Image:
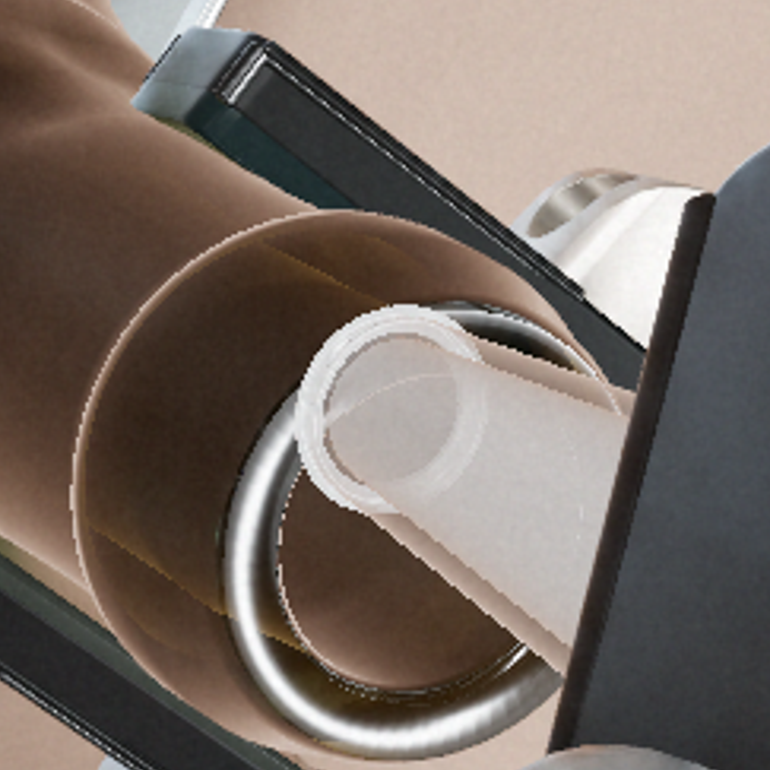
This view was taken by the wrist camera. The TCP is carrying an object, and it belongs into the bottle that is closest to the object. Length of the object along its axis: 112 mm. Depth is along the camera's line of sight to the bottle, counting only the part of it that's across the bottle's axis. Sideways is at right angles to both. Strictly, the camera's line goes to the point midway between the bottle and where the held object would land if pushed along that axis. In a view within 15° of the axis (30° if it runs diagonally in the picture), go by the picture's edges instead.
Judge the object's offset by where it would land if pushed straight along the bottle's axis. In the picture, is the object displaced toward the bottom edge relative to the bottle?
No

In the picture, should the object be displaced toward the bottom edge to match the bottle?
Yes

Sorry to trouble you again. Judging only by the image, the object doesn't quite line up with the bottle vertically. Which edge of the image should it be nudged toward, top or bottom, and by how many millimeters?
Bottom, 5.1 mm

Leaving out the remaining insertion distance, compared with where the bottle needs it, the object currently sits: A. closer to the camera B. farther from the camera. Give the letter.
A

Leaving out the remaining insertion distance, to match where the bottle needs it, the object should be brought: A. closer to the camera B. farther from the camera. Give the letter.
B
